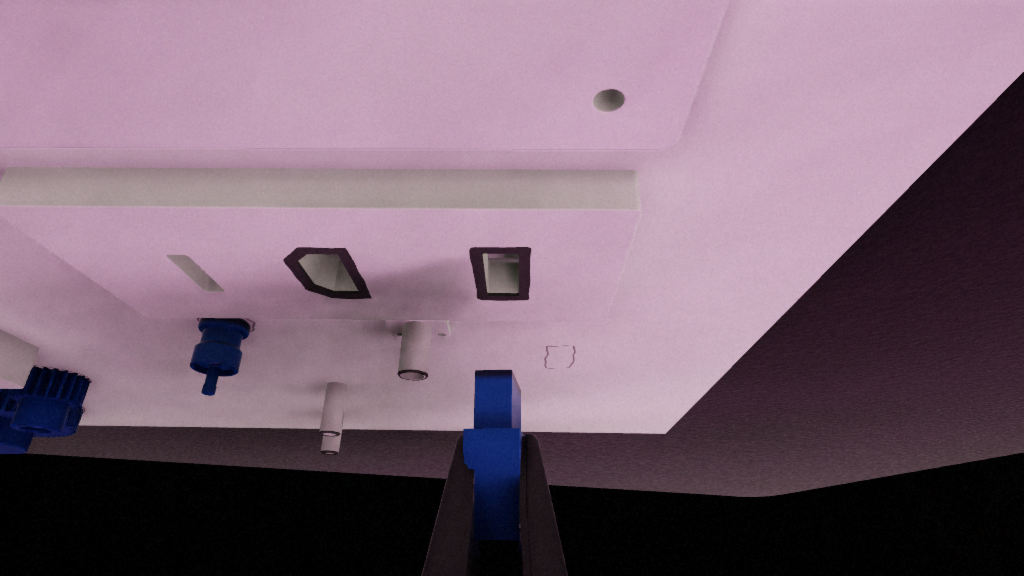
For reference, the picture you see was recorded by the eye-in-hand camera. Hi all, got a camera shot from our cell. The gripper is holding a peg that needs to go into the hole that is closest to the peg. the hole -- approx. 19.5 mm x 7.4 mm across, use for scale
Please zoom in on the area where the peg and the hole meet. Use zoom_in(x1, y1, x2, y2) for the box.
zoom_in(260, 76, 760, 576)
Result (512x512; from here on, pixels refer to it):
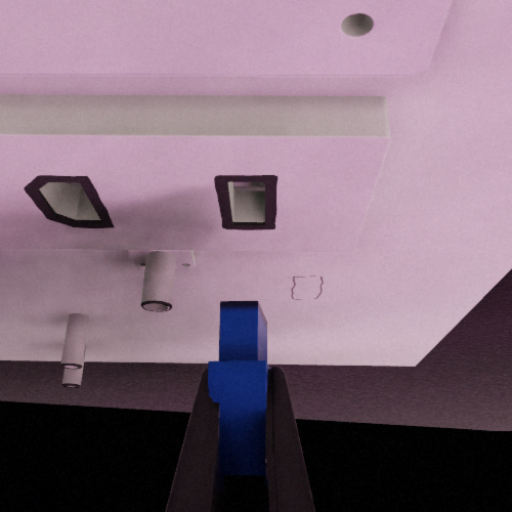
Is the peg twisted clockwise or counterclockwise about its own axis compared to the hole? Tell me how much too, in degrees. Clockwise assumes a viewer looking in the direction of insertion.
5° counterclockwise
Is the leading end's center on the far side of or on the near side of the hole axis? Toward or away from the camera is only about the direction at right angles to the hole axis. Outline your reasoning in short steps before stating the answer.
Leading end at (245, 312), hole at (247, 205)
Gap along the axis ≈ 24.8 mm
Pushed straight in, it lands at (248, 191)
Its miss has a component of 13.7 px to the near side
Scale that way ≈ 2.33 px/mm
Offset = 13.7 / 2.33 = 5.9 mm
=> Near side
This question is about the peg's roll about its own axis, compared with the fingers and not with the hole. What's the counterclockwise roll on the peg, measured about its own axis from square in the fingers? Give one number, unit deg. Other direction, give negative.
5
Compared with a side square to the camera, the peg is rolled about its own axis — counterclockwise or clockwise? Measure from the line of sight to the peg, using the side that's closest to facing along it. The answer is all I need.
Counterclockwise
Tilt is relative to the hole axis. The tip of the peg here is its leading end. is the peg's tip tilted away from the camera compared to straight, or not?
no
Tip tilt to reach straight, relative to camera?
5° away from the camera.
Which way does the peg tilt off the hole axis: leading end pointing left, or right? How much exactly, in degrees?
1° left
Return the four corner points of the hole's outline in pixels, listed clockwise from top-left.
(226, 181), (265, 181), (265, 225), (232, 225)
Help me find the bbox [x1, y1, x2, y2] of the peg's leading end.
[220, 300, 267, 322]
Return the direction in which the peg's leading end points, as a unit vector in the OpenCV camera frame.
[0.01, -0.93, 0.36]
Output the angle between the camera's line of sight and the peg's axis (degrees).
78
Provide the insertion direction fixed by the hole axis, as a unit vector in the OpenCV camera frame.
[0.02, -0.90, 0.44]
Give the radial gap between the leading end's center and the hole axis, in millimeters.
5.9
